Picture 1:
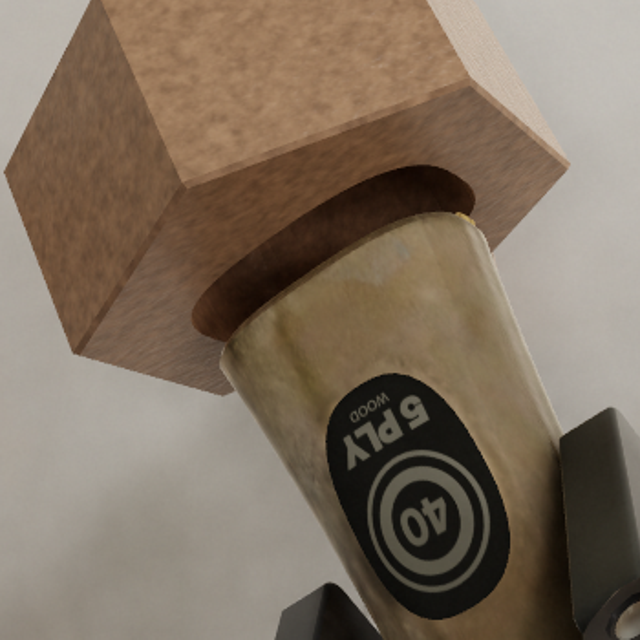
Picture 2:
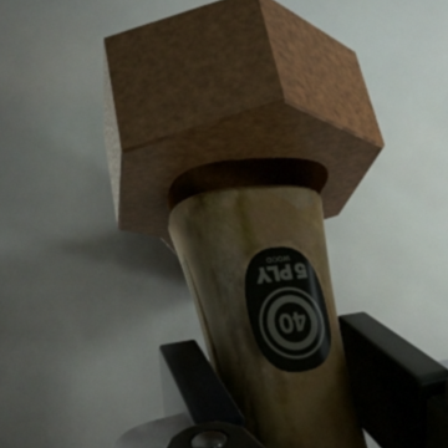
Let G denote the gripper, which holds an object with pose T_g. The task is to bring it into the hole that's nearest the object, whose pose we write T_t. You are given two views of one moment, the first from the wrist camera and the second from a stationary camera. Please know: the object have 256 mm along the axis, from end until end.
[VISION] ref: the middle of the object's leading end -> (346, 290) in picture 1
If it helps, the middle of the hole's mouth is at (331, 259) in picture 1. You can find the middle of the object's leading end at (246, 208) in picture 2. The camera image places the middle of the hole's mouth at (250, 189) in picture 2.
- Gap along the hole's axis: 3 mm
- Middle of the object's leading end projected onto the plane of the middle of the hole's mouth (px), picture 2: (243, 196)
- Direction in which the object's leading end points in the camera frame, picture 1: [-0.40, -0.82, 0.41]

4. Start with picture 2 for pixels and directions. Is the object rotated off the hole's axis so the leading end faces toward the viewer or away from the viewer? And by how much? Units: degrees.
1 deg toward

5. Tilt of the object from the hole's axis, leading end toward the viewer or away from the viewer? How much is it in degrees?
1 deg toward

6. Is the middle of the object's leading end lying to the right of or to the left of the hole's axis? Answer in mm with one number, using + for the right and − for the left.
-2

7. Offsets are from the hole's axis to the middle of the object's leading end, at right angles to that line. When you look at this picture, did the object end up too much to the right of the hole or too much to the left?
left
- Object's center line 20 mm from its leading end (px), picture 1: (418, 438)
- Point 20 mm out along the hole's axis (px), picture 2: (269, 270)
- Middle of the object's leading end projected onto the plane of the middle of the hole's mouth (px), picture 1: (336, 269)

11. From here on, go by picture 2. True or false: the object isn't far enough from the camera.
False

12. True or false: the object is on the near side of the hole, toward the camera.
False
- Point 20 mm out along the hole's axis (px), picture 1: (402, 406)

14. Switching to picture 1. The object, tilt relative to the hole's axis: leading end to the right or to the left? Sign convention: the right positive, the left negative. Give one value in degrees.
0
